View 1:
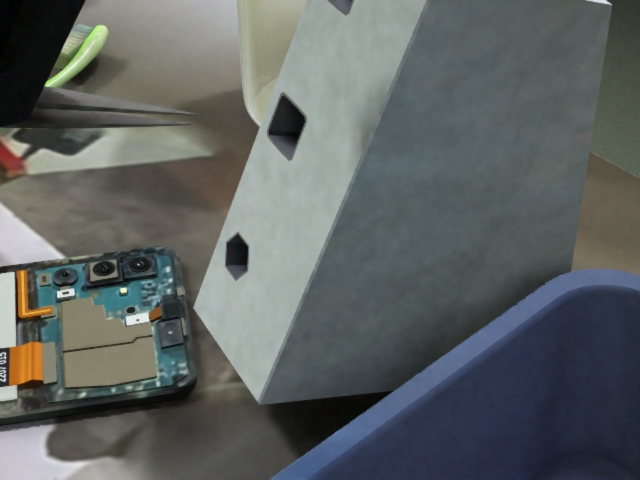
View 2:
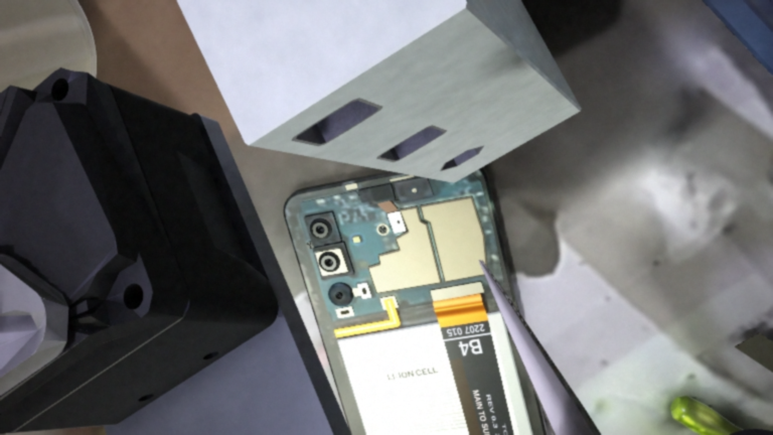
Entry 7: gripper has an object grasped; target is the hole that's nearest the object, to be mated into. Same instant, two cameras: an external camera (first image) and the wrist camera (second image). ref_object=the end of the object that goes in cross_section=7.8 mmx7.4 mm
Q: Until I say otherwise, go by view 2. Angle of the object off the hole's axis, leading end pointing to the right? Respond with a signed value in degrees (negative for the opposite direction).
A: -1

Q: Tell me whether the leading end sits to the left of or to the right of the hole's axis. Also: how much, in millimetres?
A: Right, 2 mm

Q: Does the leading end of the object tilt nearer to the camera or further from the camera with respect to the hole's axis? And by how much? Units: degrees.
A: Further, 2 degrees

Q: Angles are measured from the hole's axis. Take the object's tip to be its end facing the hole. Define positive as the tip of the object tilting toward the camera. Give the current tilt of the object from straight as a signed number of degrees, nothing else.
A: -2

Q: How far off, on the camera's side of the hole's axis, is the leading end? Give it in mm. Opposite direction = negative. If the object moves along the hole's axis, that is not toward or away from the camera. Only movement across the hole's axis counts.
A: 2

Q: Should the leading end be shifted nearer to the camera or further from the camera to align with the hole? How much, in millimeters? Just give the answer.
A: Further, 2 mm

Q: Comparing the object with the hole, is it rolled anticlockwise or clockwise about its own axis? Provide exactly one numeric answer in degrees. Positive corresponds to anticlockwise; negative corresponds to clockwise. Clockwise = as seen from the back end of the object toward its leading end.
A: -6

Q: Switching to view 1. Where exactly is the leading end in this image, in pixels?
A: (192, 119)

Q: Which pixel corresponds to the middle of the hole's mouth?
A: (286, 126)

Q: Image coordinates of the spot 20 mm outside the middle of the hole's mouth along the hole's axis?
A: (223, 122)

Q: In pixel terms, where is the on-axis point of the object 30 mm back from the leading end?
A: (86, 110)

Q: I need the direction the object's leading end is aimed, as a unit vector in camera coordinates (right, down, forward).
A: [0.77, 0.00, 0.63]

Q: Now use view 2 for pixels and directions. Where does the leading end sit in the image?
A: (480, 260)

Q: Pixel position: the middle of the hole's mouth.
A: (412, 144)

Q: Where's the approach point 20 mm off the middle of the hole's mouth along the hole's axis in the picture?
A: (452, 221)

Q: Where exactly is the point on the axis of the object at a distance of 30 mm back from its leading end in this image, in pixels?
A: (548, 383)

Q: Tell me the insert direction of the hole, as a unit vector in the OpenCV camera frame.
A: [-0.44, -0.88, 0.17]

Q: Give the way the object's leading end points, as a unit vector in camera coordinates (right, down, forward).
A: [-0.46, -0.86, 0.21]

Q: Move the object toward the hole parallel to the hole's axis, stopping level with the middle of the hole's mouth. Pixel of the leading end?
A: (417, 139)

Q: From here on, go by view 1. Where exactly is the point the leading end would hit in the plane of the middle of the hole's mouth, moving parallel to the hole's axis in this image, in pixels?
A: (291, 125)

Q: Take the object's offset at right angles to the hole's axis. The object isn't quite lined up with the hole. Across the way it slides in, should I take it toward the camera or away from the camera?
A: away

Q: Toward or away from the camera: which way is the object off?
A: Toward the camera
